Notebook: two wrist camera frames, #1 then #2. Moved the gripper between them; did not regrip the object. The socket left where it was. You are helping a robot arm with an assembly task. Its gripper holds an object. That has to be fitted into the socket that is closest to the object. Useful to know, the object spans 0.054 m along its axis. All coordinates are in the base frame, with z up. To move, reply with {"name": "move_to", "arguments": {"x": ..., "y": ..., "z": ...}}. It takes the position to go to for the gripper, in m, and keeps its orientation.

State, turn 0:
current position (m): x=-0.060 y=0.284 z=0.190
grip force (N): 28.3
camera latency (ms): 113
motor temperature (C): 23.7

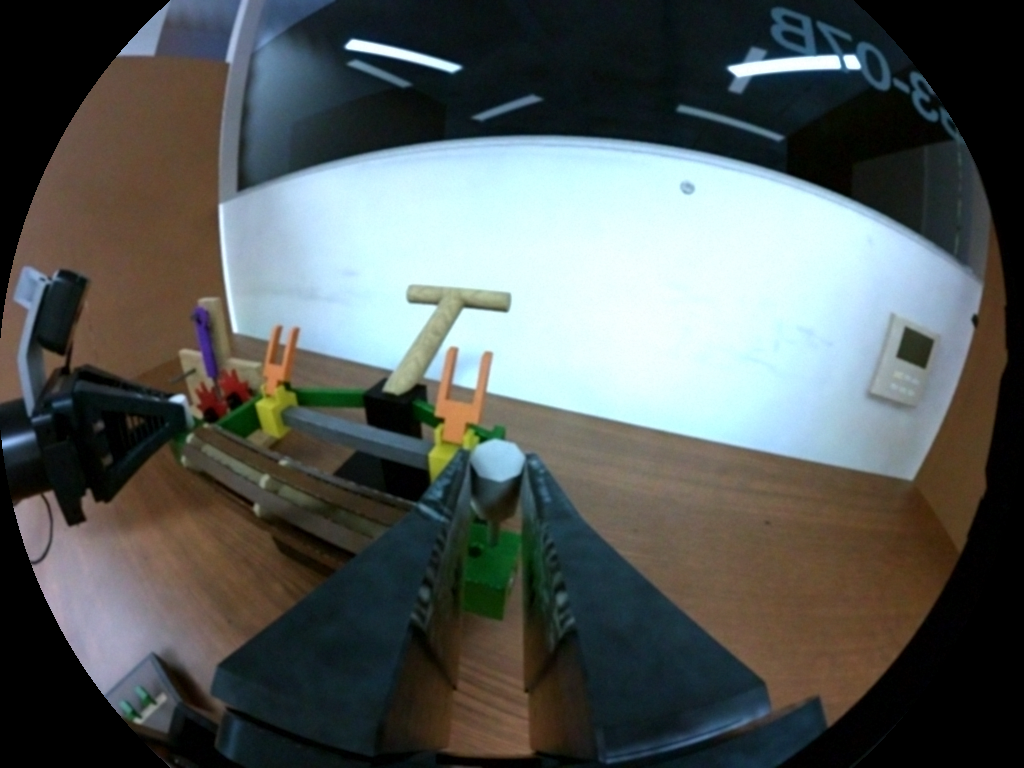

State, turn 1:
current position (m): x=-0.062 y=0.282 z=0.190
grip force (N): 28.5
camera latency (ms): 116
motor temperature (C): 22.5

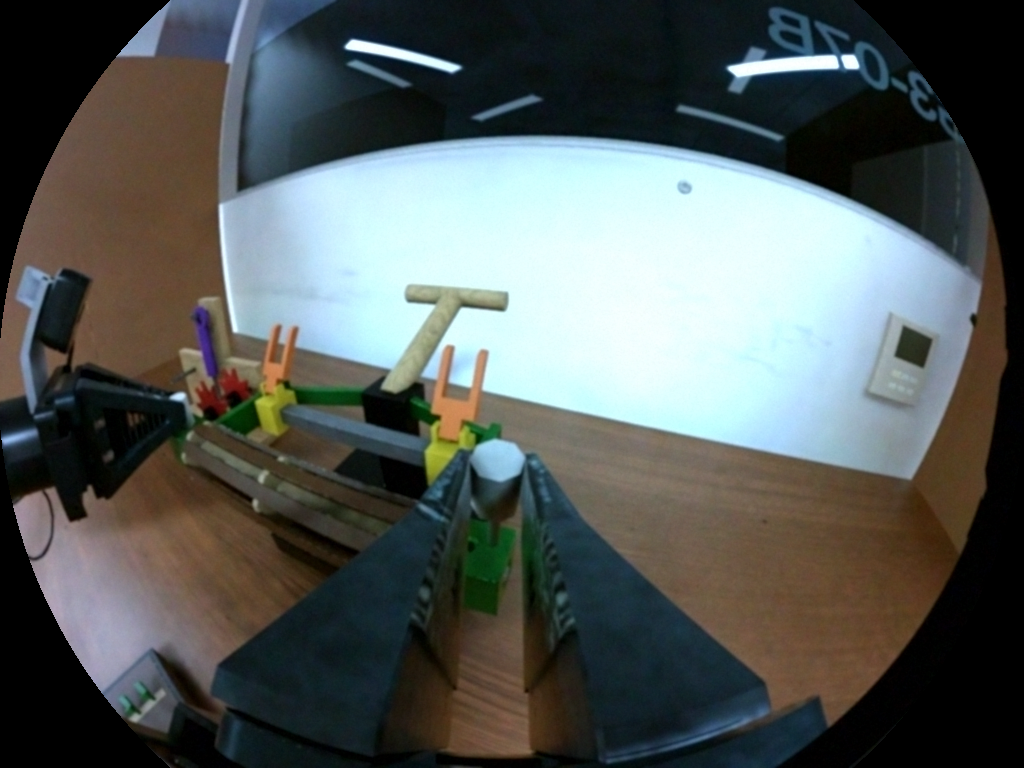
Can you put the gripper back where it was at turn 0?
{"name": "move_to", "arguments": {"x": -0.060, "y": 0.284, "z": 0.190}}

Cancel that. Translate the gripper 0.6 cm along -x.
{"name": "move_to", "arguments": {"x": -0.068, "y": 0.282, "z": 0.190}}

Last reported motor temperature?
22.5 C
